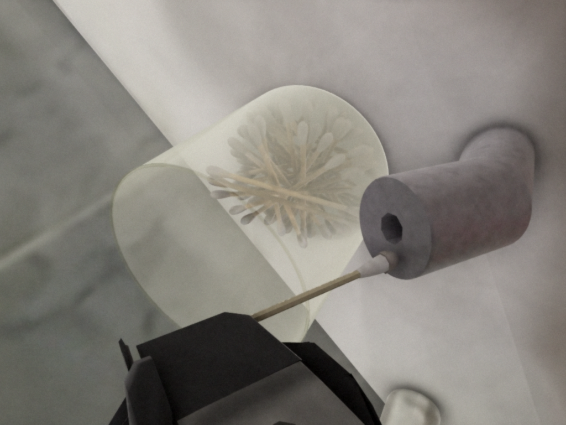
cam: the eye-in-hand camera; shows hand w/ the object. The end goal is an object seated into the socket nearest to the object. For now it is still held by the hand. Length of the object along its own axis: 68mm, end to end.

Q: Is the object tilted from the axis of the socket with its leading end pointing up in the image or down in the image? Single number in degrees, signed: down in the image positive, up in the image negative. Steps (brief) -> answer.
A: Leading end at (395, 257)
30 mm back along its center line: (300, 298)
If it were straight, that would be at (296, 288)
The difference has a component of 10.2 px down in the image
At about 4.41 px/mm, that's 10.2 / 4.41 = 2.3 mm
Its back end leans asin(2.3 / 30) = 4° that way, so its leading end points up in the image
Answer: -4

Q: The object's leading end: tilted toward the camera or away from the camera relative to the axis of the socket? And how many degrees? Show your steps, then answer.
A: If it were straight, the object would be seen about 52° from end-on
It's seen about 51° from end-on
Its back end leans 52 - 51 = 1° toward the camera, so its leading end points away from the camera
Answer: Away, 1 degree
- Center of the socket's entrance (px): (391, 228)
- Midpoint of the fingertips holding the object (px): (183, 339)
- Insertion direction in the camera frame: [0.89, -0.20, 0.42]

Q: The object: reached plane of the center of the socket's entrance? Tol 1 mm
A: Yes
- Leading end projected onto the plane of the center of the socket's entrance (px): (398, 256)
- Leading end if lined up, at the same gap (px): (388, 229)
